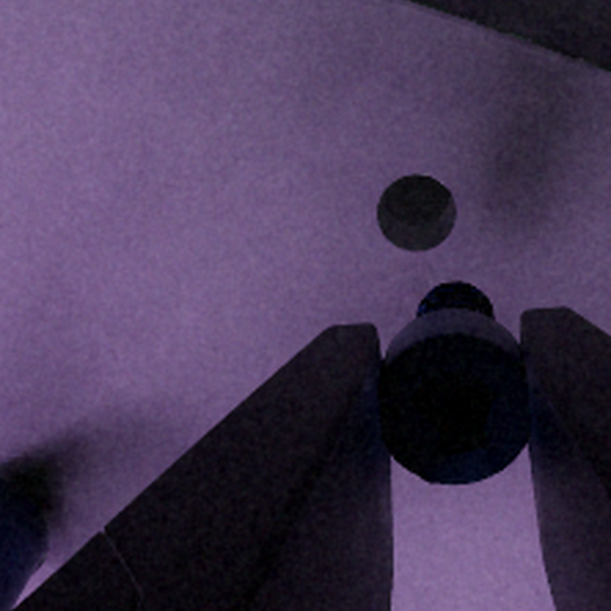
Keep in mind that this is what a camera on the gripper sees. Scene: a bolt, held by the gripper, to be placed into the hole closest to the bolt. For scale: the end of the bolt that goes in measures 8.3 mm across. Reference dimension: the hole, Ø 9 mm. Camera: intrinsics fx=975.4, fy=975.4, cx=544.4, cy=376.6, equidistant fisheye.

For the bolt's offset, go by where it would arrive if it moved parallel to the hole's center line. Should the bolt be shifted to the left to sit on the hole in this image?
Yes
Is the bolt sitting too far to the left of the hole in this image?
No
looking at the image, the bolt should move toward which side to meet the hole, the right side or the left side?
the left side
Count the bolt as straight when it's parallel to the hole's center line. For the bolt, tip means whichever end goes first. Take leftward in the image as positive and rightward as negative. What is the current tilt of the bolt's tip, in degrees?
-3°
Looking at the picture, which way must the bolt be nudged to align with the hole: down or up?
Up
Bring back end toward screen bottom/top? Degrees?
Toward screen bottom, 3°
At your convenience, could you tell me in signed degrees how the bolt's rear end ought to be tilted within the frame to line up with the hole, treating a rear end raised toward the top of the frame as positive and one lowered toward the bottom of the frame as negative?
-3°
